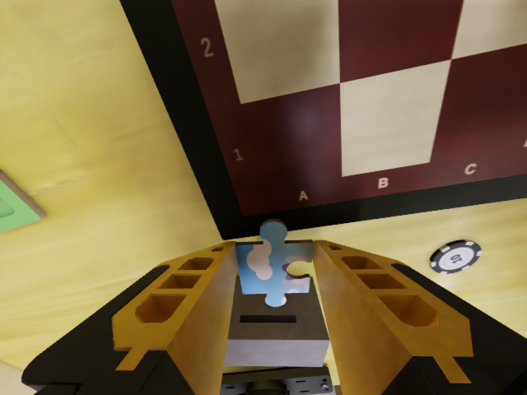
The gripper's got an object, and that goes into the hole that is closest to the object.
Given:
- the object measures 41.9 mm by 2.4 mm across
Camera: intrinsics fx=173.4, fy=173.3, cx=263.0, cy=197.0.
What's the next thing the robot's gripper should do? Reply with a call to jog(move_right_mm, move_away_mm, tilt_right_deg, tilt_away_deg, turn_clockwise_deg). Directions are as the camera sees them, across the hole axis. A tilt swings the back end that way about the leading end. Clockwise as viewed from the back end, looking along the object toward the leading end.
jog(-5.6, 7.0, 2, 1, 0)
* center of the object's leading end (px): (275, 304)
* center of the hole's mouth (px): (267, 318)
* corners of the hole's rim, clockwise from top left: (240, 315), (295, 315), (296, 322), (239, 322)
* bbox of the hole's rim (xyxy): [239, 315, 296, 322]
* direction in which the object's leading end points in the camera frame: [0.05, 0.88, 0.46]
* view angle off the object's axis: 31°
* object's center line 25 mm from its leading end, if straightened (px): (276, 280)
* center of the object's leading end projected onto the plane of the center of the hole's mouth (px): (275, 329)
